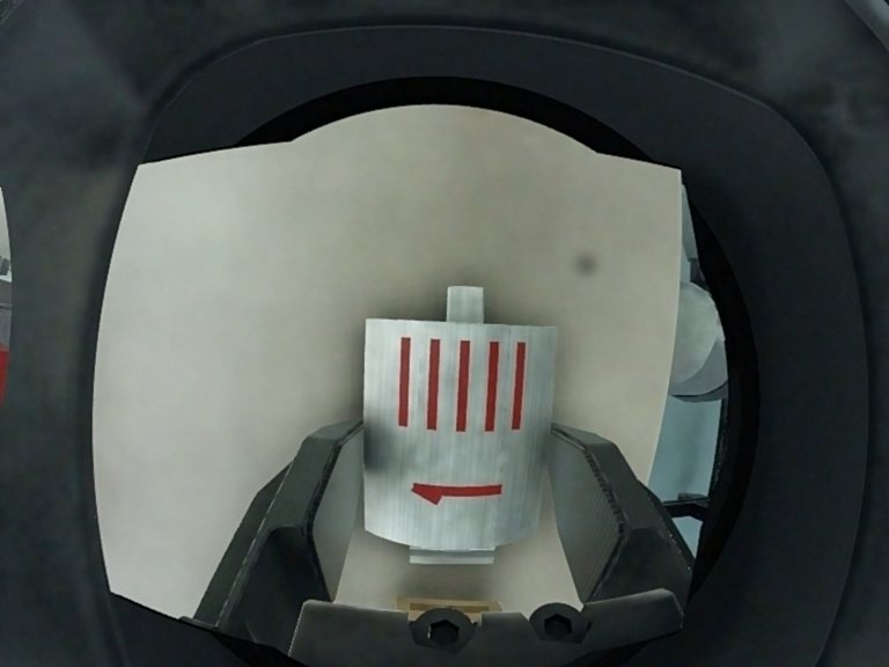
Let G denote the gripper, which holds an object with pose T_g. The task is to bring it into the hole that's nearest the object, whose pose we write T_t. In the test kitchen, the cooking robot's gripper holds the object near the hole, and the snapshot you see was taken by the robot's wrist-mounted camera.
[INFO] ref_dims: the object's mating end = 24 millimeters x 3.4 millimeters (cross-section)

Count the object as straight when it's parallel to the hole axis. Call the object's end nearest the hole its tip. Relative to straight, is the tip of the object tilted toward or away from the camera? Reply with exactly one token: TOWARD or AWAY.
AWAY

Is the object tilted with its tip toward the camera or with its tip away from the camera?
It's tilted 8° with its tip away from the camera.

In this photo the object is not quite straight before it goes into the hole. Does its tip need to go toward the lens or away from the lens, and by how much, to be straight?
Toward the lens, 8°

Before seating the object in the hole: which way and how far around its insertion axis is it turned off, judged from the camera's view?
clockwise 4°

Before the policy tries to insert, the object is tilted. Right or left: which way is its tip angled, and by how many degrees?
Right, 5 degrees

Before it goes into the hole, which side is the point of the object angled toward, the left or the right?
It's angled toward the right.

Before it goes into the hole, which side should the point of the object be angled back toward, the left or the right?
It should be angled back toward the left.

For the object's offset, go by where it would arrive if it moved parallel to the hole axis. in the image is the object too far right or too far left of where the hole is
too far left
